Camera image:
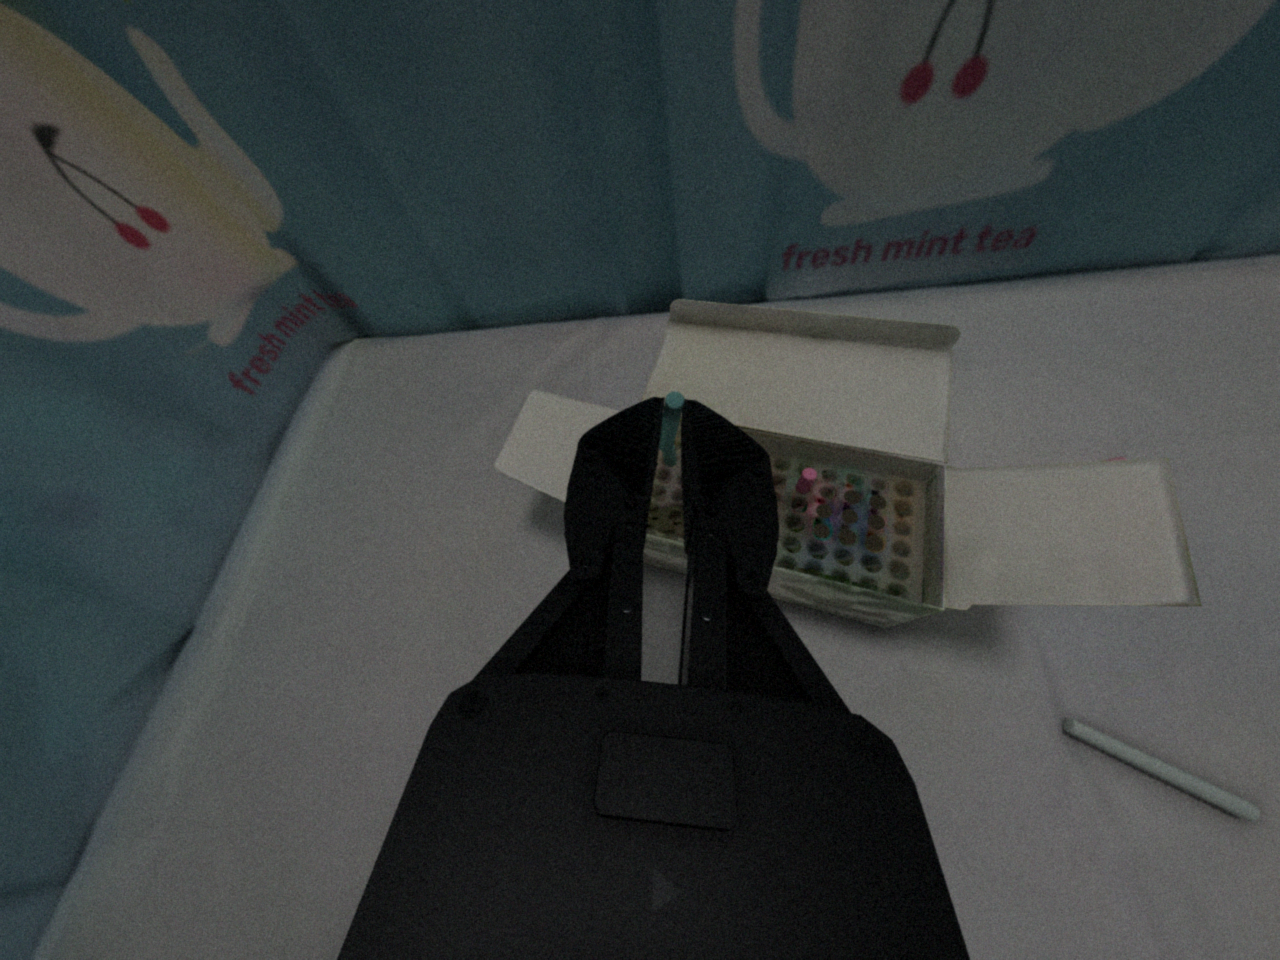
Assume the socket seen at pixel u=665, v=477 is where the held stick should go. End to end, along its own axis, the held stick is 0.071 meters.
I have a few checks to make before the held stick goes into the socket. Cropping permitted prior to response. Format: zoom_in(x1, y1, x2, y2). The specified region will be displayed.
zoom_in(610, 400, 720, 510)
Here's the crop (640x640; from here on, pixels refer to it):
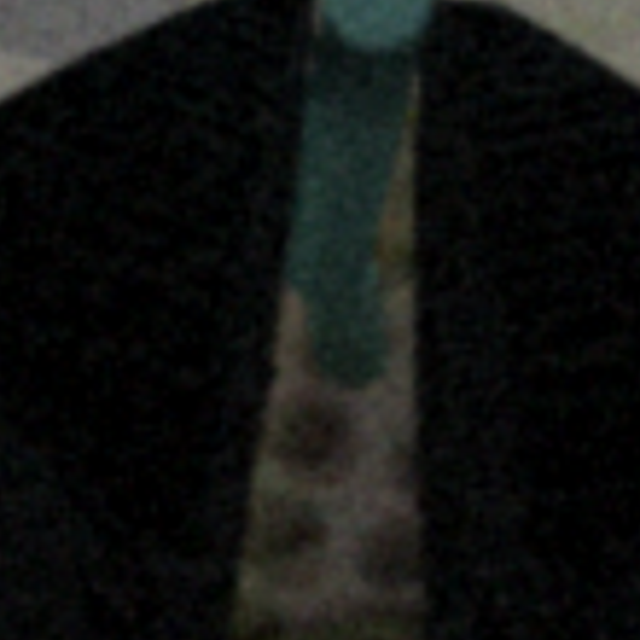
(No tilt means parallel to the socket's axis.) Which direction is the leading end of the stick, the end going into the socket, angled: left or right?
left
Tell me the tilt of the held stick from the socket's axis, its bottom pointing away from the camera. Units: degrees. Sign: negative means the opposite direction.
16
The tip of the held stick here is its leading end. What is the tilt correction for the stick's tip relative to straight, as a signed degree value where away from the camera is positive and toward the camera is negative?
-16°
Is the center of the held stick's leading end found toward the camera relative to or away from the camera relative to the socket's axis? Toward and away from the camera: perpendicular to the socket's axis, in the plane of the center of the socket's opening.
Away
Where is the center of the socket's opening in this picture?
(322, 451)
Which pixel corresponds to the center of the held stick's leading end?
(325, 263)
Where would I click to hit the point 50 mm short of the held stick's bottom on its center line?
(358, 96)
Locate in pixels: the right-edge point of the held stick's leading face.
(367, 256)
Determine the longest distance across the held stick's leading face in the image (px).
86 px
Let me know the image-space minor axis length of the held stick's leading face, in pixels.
82 px
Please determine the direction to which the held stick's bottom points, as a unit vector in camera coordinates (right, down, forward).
[0.01, 0.18, 0.98]
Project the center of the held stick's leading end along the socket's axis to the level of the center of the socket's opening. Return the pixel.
(348, 390)
